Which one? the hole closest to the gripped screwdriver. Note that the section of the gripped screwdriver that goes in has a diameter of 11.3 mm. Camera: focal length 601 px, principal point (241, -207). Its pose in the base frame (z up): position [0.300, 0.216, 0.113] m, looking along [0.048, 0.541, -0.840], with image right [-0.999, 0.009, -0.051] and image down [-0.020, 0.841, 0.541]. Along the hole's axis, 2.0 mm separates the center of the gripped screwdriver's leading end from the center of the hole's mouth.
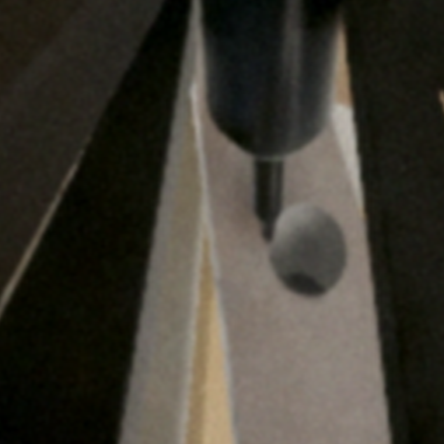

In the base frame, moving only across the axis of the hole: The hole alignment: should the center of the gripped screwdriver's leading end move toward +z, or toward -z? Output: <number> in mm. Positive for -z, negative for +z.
+0.2
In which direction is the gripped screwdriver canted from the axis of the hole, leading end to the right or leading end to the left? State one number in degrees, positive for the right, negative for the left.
+1
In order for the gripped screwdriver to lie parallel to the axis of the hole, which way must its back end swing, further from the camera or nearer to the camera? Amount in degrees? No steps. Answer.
7° nearer
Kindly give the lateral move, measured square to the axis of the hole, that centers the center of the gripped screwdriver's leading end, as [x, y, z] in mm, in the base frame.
[-6.9, 0.0, -0.2]
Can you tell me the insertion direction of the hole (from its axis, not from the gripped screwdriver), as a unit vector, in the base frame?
[0.00, 1.00, 0.00]
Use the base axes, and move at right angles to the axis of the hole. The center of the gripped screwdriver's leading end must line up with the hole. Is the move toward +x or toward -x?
-x
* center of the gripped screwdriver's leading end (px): (267, 241)
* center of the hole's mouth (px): (307, 247)
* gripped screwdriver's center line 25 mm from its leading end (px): (268, 148)
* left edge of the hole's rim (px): (267, 240)
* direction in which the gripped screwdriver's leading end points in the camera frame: [0.01, 0.90, 0.44]
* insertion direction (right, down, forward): [0.01, 0.84, 0.54]
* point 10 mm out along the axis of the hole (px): (310, 221)
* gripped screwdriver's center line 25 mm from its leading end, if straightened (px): (269, 168)
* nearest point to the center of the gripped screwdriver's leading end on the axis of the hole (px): (307, 242)
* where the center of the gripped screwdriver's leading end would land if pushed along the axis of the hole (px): (267, 246)
